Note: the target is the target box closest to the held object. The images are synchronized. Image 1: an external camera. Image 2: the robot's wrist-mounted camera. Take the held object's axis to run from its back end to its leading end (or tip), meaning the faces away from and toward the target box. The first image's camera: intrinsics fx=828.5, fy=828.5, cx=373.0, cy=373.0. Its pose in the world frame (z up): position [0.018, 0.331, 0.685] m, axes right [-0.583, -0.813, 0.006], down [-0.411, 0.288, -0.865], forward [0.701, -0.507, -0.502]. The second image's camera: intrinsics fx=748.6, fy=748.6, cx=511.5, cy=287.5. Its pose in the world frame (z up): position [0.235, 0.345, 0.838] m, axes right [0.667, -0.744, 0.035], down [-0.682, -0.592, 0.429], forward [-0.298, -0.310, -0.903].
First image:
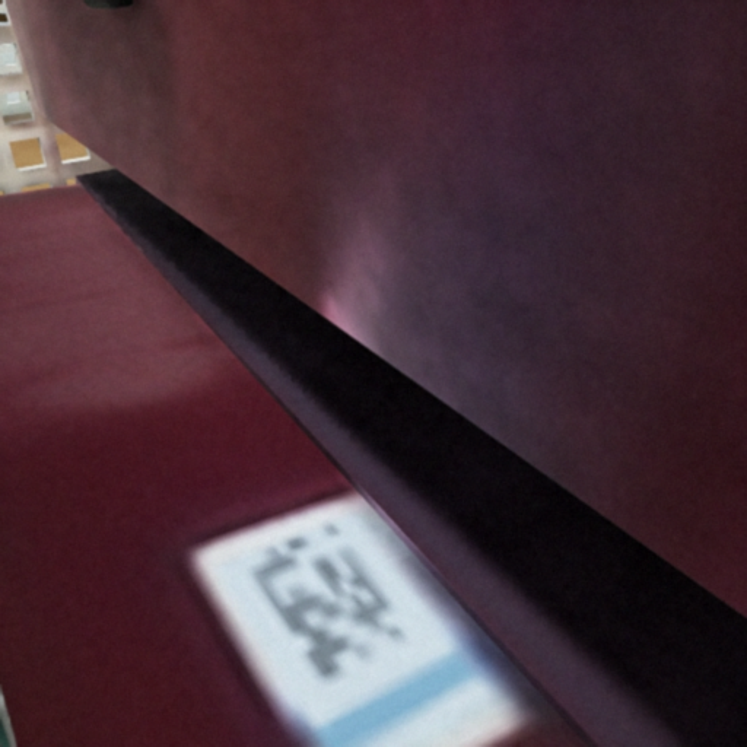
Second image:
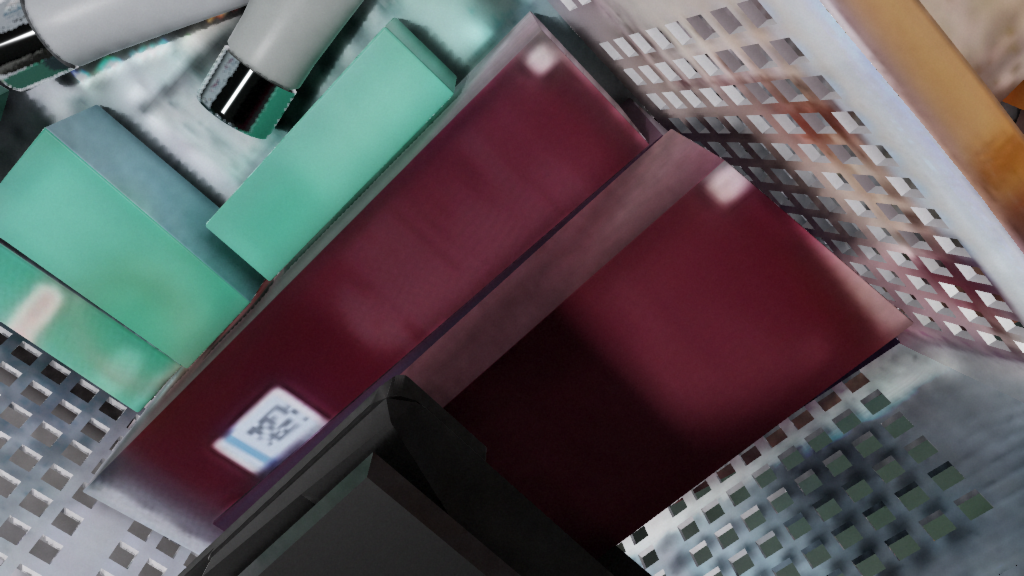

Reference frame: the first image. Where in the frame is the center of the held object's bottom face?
(338, 167)
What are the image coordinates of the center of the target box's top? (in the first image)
(370, 300)
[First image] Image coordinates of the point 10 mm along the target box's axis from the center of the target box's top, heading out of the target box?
(371, 247)
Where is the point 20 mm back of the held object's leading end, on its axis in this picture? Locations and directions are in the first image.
(320, 38)
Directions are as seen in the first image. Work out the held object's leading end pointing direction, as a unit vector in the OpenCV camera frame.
[0.12, 0.85, 0.51]
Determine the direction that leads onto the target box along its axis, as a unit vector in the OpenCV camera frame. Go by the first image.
[-0.01, 0.87, 0.50]
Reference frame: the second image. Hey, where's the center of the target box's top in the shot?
(477, 396)
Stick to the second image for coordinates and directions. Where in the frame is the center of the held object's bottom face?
(475, 424)
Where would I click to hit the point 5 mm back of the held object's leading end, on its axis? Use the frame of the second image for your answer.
(475, 432)
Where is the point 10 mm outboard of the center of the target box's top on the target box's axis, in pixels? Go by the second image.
(477, 413)
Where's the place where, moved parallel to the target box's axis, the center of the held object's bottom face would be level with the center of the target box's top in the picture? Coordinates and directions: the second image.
(476, 382)
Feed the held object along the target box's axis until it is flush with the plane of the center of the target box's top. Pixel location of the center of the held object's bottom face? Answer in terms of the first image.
(340, 298)
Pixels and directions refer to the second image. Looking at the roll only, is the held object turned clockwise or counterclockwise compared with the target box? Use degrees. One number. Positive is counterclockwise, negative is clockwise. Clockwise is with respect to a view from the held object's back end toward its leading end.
1
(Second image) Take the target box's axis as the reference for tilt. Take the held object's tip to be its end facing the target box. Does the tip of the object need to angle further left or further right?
Further left
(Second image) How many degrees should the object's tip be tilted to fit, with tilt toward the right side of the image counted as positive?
-2°
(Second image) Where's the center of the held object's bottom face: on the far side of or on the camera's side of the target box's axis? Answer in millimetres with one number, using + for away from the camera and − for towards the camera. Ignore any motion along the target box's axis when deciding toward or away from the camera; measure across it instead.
-5
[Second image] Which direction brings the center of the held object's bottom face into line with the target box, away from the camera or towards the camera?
away
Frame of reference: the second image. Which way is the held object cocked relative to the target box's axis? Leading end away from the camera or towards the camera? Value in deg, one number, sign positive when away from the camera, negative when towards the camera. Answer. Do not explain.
7
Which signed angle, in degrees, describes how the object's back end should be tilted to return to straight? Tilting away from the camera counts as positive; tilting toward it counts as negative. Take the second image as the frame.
+7°
